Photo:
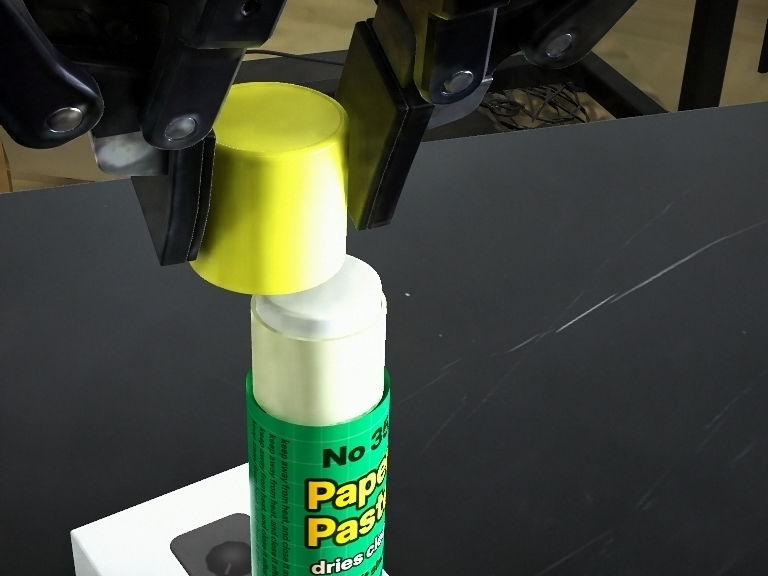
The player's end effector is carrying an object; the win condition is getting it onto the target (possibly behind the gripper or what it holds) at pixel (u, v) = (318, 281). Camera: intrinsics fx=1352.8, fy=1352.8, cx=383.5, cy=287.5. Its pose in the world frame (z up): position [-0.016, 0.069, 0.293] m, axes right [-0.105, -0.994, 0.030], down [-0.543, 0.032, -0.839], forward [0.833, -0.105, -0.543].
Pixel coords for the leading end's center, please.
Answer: (266, 251)
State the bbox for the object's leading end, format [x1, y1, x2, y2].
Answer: [187, 211, 345, 295]
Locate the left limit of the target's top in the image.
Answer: (255, 281)
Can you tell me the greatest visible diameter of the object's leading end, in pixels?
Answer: 158 px
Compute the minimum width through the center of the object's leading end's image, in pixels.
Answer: 85 px
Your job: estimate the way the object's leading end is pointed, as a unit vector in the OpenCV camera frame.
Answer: [-0.05, 0.83, 0.56]
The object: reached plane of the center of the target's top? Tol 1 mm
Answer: no
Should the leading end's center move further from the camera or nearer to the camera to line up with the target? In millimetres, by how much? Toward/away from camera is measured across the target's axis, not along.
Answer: further, 1.8 mm
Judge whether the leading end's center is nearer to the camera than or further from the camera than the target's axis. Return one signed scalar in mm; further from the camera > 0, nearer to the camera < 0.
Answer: -1.8
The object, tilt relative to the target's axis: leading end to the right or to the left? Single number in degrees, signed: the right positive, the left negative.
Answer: -1
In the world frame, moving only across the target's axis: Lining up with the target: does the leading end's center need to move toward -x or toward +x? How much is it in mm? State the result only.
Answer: +x, 1.3 mm
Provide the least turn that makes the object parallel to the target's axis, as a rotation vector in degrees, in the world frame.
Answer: [-1, 1, 0]
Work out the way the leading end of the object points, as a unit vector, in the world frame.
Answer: [0.02, 0.02, -1.00]
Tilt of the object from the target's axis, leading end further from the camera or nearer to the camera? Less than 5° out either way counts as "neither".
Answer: neither
